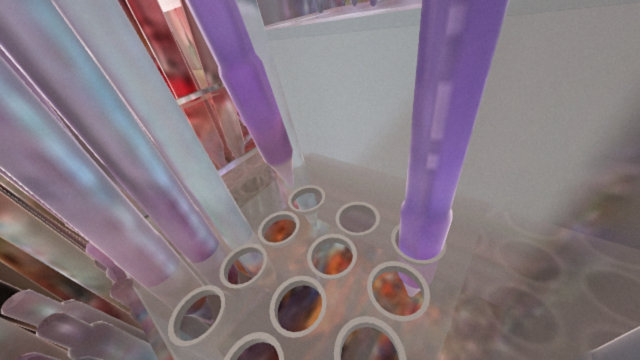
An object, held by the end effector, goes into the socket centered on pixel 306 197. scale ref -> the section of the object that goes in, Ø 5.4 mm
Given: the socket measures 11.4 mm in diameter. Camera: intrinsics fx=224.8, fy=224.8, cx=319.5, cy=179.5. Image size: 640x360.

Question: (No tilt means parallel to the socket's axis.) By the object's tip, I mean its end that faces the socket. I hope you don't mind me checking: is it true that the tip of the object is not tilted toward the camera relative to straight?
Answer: Yes

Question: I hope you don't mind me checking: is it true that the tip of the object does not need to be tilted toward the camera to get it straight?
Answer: No

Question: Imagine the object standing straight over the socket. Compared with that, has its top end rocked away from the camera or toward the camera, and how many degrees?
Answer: Toward the camera, 4.0 degrees.

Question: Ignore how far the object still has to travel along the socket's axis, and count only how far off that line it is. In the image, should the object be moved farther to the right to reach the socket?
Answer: Yes

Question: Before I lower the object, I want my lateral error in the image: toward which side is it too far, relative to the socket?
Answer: The left.

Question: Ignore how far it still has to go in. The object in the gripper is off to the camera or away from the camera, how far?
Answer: Away from the camera, 7.6 mm.

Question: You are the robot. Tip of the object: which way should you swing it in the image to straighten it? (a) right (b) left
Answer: b
